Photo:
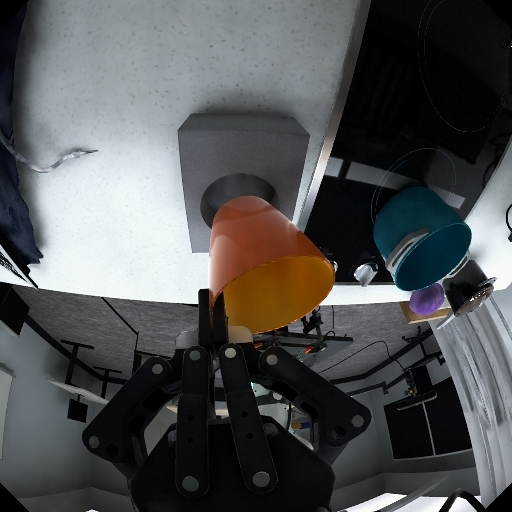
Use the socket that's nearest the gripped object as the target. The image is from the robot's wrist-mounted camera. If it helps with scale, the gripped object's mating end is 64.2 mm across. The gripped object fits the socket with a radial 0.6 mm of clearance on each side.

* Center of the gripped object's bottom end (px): x=243, y=221
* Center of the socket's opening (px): x=240, y=209
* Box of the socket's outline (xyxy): [200, 173, 280, 238]
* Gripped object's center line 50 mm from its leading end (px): x=261, y=266
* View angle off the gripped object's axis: 40 degrees
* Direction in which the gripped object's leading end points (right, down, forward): [-0.29, -0.70, 0.65]
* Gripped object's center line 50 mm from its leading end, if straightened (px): x=245, y=268
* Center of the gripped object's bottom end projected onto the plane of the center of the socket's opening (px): x=242, y=216
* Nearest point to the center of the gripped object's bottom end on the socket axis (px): x=240, y=214
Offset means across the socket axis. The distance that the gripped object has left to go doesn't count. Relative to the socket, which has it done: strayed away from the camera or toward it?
away
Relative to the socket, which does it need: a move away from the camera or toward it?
toward
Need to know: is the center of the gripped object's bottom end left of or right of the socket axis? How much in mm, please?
Right, 2 mm
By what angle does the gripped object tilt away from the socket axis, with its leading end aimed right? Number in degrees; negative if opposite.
-13
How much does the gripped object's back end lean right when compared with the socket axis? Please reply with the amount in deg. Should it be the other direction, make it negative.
13
